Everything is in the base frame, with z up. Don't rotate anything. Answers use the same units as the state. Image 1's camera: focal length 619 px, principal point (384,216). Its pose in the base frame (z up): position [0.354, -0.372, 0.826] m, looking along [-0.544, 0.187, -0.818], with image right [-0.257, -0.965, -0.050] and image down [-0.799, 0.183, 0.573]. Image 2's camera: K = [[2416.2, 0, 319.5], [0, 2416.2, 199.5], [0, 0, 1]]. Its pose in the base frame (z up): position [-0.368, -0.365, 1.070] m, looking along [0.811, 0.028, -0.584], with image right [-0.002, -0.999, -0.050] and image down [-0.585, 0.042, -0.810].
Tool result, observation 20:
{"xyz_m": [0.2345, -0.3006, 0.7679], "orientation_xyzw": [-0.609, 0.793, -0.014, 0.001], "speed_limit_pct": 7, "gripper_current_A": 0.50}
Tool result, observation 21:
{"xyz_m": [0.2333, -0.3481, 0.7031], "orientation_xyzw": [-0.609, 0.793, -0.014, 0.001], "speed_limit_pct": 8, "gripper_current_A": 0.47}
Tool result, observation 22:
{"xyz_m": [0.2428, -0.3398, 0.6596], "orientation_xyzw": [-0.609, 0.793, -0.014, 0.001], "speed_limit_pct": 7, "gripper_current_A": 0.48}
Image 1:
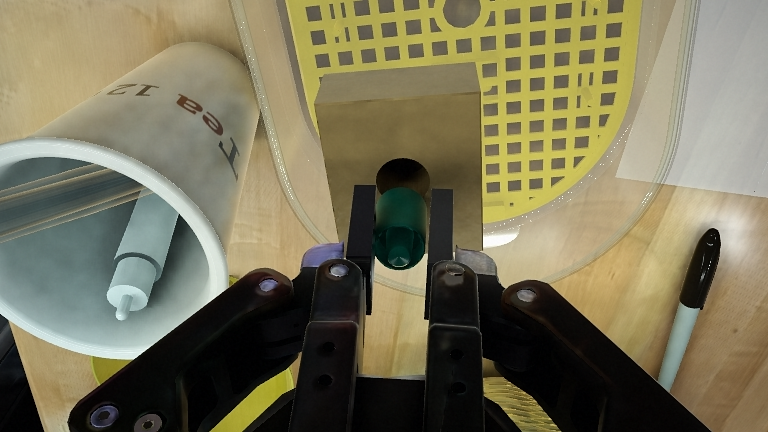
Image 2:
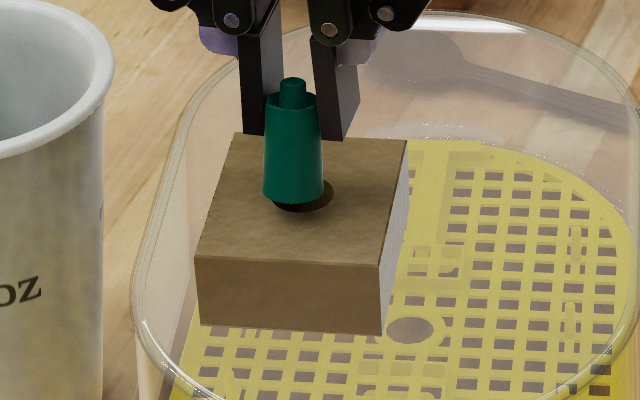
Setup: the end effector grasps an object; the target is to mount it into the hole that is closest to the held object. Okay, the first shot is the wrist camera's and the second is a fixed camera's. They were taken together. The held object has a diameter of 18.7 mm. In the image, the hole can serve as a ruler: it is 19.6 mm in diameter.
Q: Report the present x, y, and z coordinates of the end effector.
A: [0.2428, -0.3398, 0.6596]
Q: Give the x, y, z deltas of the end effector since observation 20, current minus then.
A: [0.0083, -0.0392, -0.1083]
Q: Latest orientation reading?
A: [-0.609, 0.793, -0.014, 0.001]
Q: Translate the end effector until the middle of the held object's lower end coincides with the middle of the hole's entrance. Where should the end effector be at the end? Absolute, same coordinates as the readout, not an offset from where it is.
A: [0.2508, -0.3423, 0.6527]
